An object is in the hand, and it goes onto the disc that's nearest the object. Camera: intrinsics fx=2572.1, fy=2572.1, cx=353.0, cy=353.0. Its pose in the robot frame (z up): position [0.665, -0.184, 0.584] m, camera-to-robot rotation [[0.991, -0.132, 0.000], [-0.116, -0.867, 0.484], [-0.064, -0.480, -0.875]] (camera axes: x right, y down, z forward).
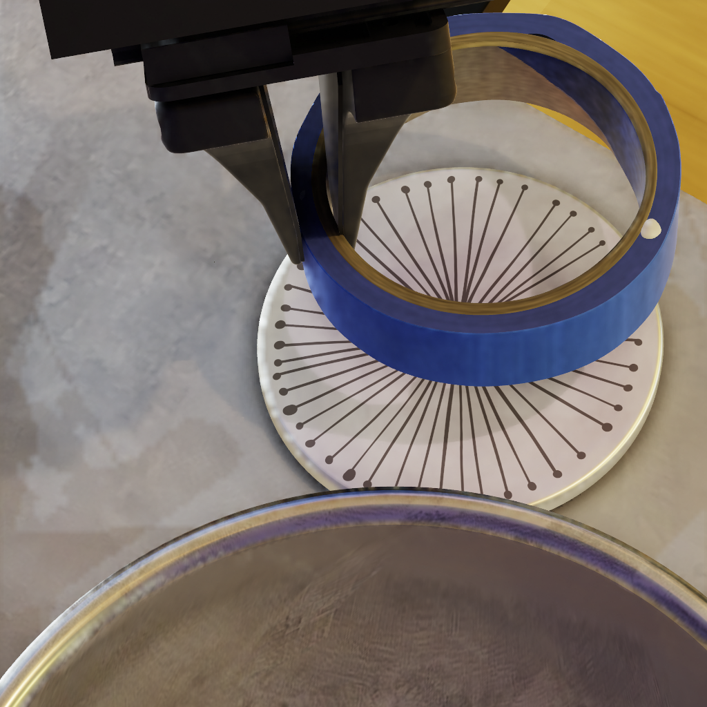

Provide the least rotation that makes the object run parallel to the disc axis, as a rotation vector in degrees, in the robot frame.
[2, 0, 0]
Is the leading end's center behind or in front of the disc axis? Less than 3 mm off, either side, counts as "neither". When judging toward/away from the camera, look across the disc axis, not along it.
Behind
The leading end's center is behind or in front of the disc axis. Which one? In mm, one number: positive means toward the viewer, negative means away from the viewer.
-14
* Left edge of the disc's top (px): (256, 345)
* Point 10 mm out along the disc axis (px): (458, 316)
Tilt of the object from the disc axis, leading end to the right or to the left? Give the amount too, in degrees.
Right, 0.3°
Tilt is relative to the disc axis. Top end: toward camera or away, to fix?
toward
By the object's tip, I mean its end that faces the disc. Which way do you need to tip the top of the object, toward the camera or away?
toward
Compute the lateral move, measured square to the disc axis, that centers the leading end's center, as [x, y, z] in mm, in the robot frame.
[-10.0, -13.0, 0.0]
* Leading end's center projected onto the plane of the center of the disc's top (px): (490, 287)
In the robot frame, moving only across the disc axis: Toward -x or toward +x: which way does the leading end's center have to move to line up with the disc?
-x
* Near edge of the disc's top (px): (467, 521)
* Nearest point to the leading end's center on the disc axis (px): (455, 272)
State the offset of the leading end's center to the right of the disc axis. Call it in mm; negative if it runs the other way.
9
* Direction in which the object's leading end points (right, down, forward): [0.07, 0.51, 0.86]
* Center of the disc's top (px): (459, 336)
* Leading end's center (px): (488, 221)
